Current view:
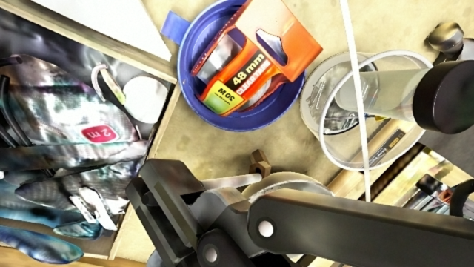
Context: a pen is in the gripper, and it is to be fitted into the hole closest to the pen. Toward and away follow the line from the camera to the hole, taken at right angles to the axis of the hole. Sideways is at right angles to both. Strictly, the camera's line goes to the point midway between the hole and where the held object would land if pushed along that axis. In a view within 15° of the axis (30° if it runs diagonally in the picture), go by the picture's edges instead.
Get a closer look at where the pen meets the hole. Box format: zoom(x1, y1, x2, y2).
zoom(210, 130, 310, 230)
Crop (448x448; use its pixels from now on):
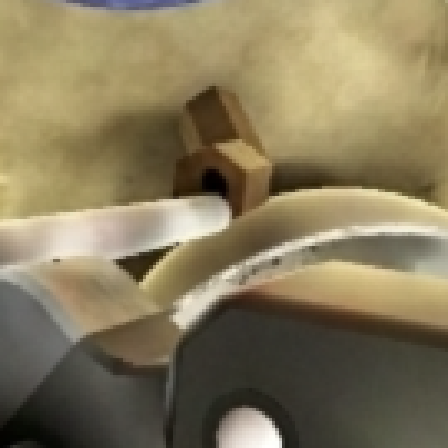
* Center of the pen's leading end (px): [213, 213]
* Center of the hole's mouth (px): [208, 187]
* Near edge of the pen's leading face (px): [230, 207]
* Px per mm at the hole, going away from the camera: 4.2
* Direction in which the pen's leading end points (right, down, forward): [0.38, 0.14, 0.91]

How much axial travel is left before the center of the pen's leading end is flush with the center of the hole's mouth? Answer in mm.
Can't tell exactly at this size: roughly 0 to 13 mm. A closer look would help.
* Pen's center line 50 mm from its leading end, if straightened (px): [136, 247]
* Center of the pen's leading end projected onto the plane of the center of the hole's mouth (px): [214, 213]

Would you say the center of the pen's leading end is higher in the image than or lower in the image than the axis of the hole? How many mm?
Lower, 5.7 mm

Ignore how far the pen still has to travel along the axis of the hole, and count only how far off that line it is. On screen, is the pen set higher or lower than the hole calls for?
lower

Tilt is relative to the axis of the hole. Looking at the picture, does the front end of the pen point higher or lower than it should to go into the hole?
lower
